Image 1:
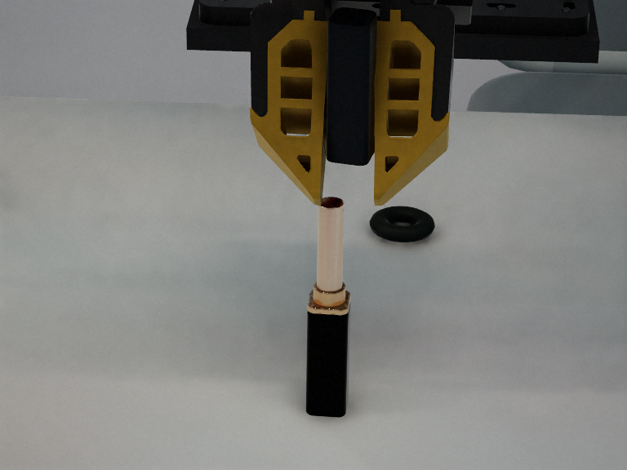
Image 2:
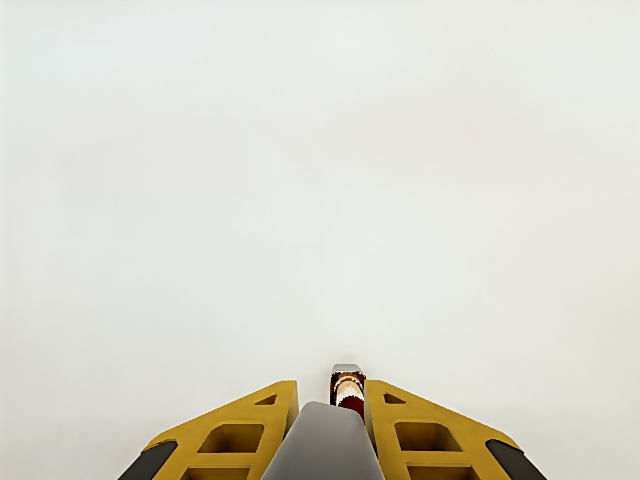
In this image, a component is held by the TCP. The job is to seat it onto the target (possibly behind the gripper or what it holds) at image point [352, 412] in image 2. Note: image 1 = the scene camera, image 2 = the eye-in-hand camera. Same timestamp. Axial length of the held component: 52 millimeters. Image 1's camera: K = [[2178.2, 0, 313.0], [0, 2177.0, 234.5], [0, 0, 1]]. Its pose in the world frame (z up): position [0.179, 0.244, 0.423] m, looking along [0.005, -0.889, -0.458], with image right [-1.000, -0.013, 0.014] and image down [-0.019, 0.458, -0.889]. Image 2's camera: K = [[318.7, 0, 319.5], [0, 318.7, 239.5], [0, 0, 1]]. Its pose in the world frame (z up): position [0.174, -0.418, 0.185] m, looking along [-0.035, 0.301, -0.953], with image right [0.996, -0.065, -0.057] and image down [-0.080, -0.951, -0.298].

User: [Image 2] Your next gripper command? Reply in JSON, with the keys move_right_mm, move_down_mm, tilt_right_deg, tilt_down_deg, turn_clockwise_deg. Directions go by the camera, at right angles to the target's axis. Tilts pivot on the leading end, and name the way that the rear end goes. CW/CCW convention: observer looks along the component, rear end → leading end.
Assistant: {"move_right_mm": 6.3, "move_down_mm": -2.3, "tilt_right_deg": -1, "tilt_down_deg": 2, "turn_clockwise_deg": 0}
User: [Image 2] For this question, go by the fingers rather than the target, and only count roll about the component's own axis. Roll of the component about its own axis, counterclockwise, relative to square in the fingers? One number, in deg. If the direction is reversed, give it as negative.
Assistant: -11
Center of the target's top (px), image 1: (331, 202)
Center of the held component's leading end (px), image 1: (350, 154)
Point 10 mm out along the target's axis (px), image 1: (331, 176)
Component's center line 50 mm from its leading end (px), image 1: (352, 21)
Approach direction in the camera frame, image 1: [-0.01, 0.89, 0.46]
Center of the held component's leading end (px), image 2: (328, 440)
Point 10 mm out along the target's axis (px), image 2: (353, 421)
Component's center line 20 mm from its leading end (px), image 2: (325, 471)
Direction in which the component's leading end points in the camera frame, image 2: [0.05, 0.33, 0.94]
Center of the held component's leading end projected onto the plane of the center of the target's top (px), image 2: (330, 421)
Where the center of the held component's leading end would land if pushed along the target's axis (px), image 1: (349, 200)
